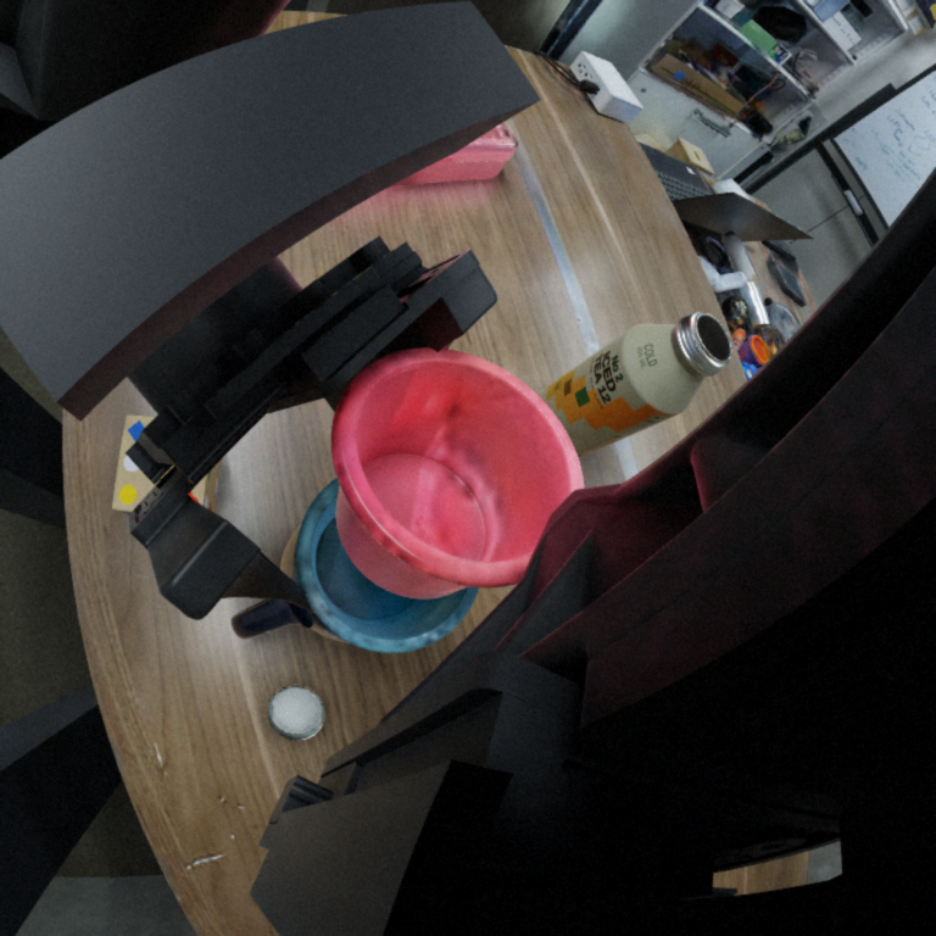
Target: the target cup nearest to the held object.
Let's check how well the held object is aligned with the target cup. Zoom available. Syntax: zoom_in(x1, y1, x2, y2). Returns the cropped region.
zoom_in(140, 340, 520, 720)
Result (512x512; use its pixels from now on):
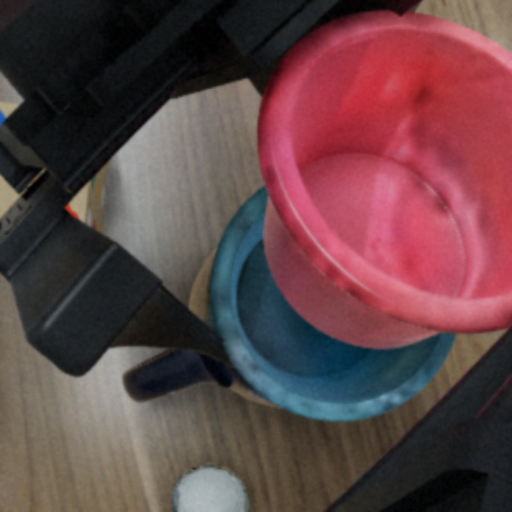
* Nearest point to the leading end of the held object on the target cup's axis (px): (372,284)
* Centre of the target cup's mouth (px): (342,291)
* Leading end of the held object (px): (369,245)
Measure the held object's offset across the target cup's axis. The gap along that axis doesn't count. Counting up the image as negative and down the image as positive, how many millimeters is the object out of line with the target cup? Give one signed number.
-9.4 mm
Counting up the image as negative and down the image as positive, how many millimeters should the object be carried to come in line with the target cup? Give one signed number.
+9.4 mm
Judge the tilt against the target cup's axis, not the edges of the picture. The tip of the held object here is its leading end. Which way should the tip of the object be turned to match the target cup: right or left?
Right
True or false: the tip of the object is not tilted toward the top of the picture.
True
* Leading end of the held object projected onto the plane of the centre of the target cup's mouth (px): (339,258)
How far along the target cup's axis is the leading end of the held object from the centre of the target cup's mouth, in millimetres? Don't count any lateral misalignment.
Can't tell exactly when looking along the axis: about 14 to 34 mm. A side view would help.
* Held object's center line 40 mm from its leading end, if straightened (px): (428,219)
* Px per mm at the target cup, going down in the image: 3.4
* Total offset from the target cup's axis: 9.5 mm
